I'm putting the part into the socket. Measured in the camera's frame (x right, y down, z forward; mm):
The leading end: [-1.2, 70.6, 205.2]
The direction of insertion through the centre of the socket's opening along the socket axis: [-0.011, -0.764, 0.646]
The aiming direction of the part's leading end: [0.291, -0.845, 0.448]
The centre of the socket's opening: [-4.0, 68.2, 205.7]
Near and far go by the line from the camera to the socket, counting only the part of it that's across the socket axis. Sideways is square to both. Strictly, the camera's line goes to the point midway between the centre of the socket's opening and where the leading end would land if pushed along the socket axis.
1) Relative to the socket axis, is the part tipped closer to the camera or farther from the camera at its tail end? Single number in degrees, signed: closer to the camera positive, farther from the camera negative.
-12

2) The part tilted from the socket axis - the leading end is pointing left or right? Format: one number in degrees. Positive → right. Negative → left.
17

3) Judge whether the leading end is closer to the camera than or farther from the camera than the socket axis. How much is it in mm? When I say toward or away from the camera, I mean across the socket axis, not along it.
1.2 mm farther

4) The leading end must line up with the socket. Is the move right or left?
Left
